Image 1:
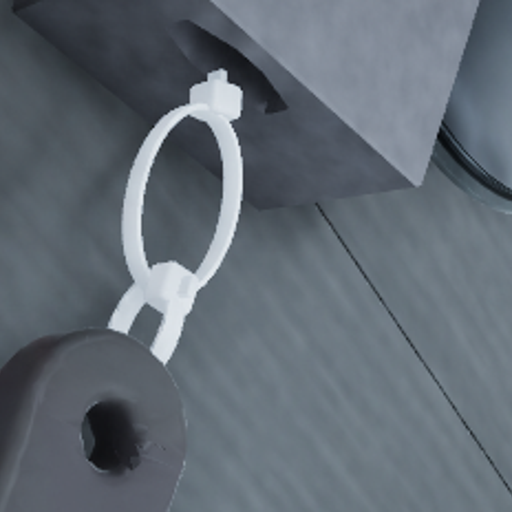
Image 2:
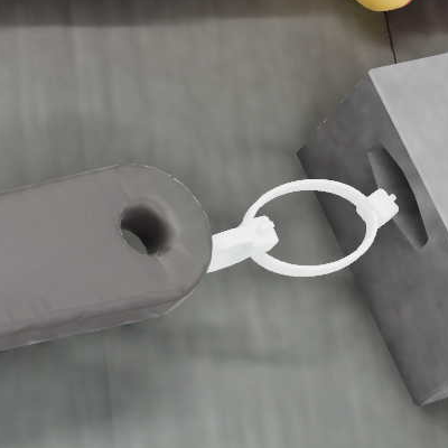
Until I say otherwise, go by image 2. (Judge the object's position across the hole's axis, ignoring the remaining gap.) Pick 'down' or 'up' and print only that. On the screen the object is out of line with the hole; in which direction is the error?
down
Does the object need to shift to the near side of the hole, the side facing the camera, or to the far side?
near
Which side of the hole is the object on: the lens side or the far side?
the far side
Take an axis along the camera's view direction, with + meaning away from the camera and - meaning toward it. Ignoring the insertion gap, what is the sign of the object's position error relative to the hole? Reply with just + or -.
+
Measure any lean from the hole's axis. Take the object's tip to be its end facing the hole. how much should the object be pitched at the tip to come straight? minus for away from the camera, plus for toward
+2°
